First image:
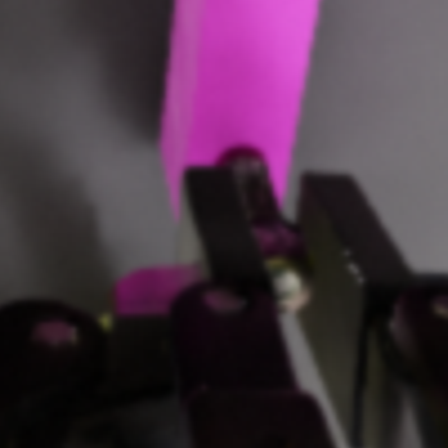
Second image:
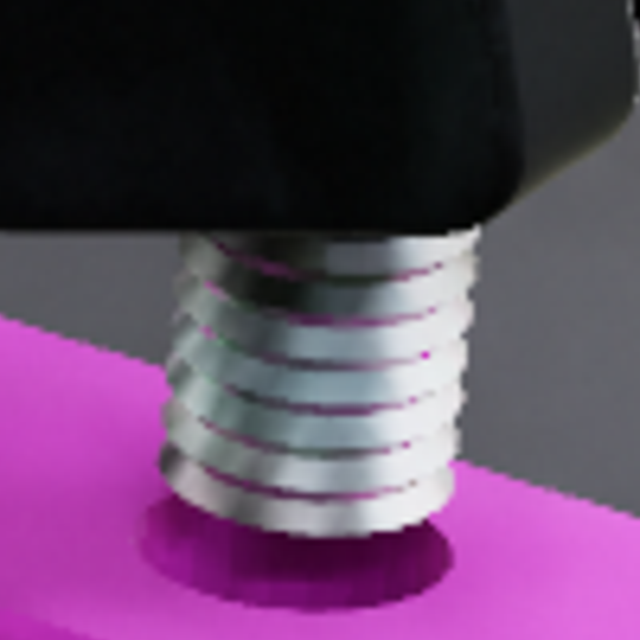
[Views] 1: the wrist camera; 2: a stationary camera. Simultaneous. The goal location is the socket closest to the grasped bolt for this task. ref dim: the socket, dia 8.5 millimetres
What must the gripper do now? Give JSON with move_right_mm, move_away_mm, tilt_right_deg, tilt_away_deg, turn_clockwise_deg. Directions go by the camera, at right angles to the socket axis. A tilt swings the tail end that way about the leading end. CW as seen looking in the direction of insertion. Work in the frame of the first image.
{"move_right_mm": -0.1, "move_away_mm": -0.1, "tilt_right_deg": 2, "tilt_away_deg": -1, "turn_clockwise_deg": 0}

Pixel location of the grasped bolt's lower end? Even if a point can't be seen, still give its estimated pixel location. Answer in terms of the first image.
(243, 175)

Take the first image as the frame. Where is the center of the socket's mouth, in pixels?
(240, 166)

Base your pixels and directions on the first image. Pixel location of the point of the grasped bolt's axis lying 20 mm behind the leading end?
(268, 265)

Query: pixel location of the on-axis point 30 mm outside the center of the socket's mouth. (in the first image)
(283, 302)

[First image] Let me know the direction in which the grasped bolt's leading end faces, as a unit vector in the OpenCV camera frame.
[-0.04, -0.53, 0.85]

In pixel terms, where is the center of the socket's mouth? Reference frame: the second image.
(292, 544)

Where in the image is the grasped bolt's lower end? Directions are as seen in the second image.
(305, 469)

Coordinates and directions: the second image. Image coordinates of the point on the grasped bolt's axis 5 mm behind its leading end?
(322, 297)

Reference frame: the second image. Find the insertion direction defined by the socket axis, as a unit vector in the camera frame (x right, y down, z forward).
[-0.11, 0.95, 0.29]

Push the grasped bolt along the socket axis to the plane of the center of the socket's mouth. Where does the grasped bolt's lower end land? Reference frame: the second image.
(298, 544)

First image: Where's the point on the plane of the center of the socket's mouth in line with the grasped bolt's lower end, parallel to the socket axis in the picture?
(241, 167)

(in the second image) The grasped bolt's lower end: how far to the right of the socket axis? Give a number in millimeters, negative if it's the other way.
0.1
